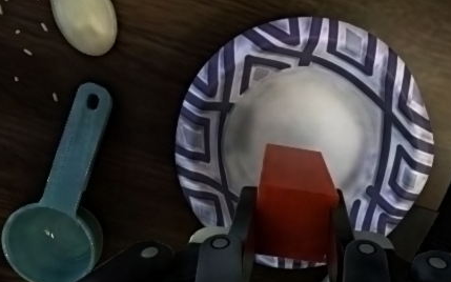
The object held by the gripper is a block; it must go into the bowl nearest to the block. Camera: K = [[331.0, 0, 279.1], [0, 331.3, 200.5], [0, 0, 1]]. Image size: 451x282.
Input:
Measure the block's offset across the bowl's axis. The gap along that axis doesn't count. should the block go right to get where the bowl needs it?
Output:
yes
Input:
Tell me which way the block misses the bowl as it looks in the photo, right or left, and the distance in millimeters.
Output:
Left, 7 millimeters
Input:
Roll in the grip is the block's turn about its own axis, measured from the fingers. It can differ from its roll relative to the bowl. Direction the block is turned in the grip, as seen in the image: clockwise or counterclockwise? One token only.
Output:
clockwise
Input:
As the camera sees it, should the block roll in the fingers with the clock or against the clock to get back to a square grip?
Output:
against the clock
